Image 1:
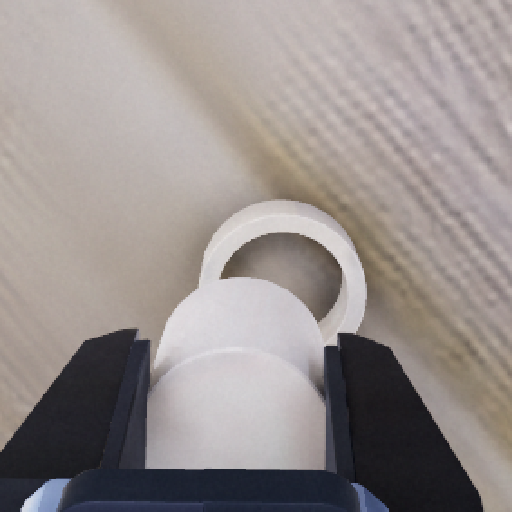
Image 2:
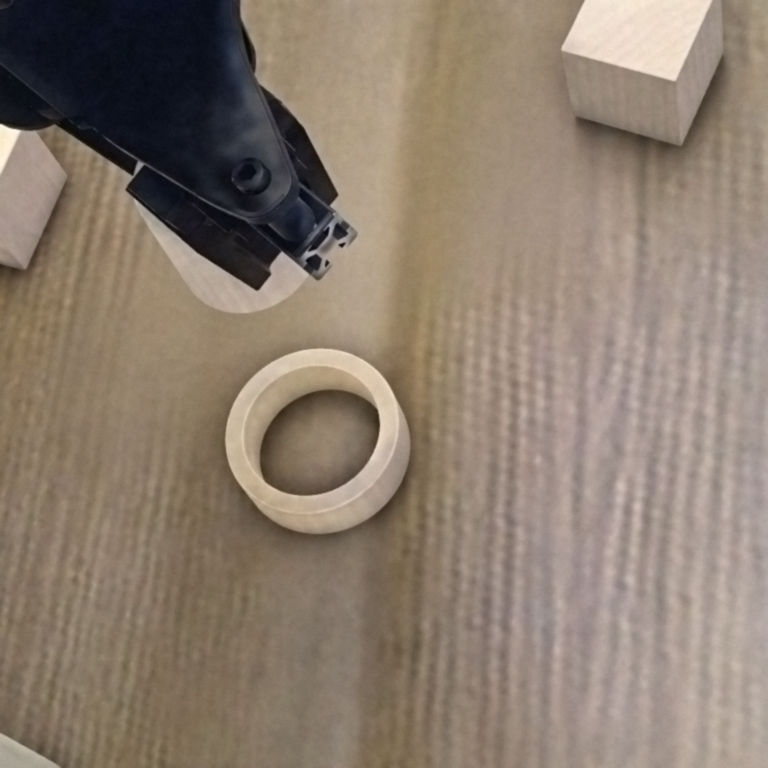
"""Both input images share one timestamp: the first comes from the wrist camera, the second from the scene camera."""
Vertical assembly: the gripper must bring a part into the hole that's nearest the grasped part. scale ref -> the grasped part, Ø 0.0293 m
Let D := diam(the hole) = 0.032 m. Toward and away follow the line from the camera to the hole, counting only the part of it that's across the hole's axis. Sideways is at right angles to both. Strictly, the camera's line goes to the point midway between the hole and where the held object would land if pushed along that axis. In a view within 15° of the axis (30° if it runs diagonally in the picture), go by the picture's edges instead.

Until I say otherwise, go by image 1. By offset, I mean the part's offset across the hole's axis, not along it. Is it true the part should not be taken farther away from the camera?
No

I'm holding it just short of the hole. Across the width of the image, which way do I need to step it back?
To the right.

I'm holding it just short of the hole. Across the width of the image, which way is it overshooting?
To the left.
